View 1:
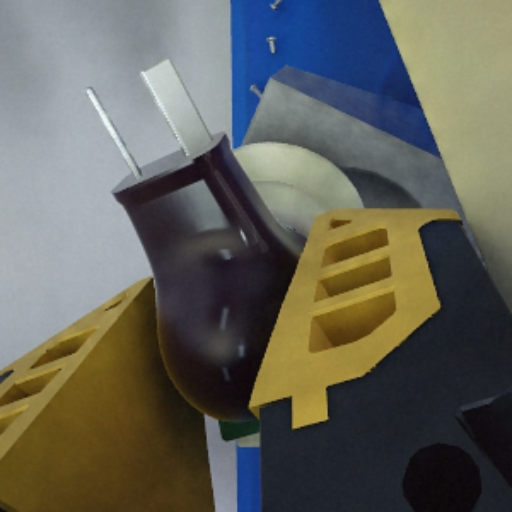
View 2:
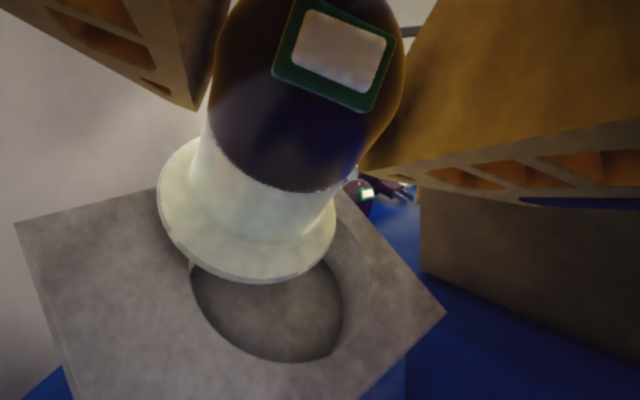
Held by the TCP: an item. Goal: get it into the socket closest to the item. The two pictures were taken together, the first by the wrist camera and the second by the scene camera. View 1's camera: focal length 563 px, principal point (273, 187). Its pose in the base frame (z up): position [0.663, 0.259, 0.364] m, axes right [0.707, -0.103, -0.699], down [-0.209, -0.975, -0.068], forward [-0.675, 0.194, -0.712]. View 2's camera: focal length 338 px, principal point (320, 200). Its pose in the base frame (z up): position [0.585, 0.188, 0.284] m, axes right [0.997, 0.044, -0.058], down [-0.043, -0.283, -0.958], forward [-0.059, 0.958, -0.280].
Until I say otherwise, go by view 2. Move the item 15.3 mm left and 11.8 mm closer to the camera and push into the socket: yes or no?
No. That move goes the wrong way. Swing the item's tail end 4° left and 4° farther from the camera, pivoting on its leading end. Shift the item 15.3 mm right and 11.8 mm closer to the camera. Then push it straight in.
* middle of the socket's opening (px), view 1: (342, 255)
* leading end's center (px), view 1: (273, 230)
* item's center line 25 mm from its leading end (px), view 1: (260, 281)
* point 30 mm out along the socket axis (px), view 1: (330, 315)
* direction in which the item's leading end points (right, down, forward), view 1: [0.12, -0.38, 0.92]
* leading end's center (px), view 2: (254, 200)
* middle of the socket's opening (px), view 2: (288, 263)
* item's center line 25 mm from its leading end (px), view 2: (282, 139)
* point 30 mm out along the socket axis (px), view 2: (328, 191)
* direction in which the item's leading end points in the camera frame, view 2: [-0.39, 0.55, 0.74]
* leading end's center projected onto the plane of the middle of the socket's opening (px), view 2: (250, 210)
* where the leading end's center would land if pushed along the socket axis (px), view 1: (276, 223)
